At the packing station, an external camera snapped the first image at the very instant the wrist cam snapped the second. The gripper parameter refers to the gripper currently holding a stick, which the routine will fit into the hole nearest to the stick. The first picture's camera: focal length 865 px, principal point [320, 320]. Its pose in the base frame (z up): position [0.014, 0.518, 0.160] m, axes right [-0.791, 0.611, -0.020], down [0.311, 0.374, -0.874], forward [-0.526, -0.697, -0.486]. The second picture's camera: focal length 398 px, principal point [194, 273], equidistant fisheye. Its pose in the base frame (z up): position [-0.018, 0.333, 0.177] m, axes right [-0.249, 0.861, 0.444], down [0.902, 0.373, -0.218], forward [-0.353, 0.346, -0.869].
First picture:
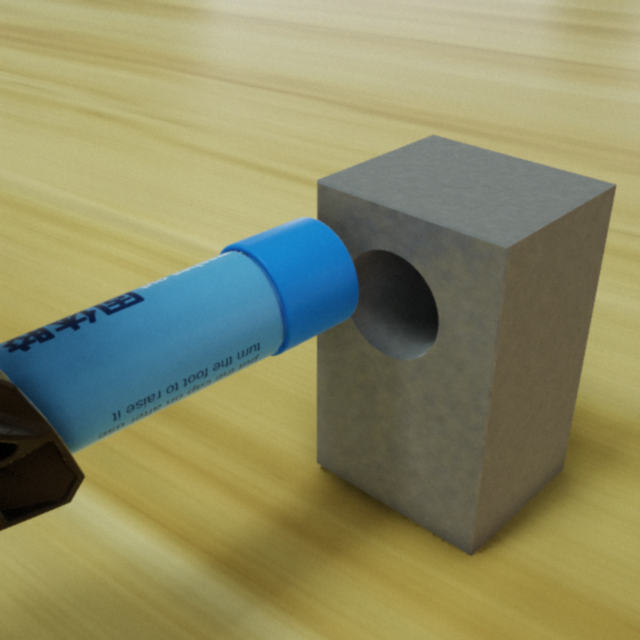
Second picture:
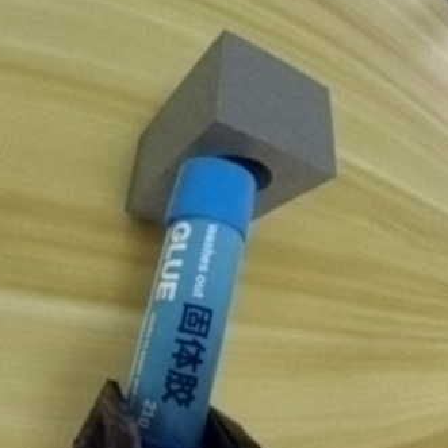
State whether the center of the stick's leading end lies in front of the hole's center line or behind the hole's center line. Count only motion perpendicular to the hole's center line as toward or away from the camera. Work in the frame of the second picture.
in front
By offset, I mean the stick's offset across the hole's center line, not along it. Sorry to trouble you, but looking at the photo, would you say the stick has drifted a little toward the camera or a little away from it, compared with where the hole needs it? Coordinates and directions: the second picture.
toward
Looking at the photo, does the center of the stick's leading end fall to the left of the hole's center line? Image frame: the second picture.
yes
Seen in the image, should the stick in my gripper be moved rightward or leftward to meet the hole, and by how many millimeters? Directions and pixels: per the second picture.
Rightward, 6.1 mm
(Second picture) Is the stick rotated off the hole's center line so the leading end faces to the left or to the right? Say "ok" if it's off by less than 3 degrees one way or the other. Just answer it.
right
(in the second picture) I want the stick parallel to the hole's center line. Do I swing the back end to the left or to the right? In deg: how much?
7 degrees right
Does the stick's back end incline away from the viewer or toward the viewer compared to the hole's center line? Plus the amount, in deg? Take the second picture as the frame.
1 degree toward
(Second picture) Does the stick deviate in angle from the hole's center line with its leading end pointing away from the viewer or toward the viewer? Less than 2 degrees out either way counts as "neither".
neither
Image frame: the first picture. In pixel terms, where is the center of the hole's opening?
[389, 305]
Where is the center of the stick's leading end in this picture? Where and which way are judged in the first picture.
[321, 269]
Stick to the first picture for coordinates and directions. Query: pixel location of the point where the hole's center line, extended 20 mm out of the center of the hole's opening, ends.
[333, 337]
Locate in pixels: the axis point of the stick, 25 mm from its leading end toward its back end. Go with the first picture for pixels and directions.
[234, 308]
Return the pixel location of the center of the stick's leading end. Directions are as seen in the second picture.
[217, 179]
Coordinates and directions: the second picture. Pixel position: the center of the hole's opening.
[235, 176]
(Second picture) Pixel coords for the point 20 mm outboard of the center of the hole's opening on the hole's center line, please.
[231, 222]
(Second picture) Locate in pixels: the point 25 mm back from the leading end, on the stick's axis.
[202, 245]
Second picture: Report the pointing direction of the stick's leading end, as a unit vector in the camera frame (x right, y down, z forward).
[0.22, -0.93, 0.29]
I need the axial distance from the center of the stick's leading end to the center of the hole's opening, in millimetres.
10.6
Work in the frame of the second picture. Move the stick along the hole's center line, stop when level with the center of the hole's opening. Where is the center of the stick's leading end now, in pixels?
[220, 153]
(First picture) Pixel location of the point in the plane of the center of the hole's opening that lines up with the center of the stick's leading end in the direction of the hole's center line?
[351, 255]
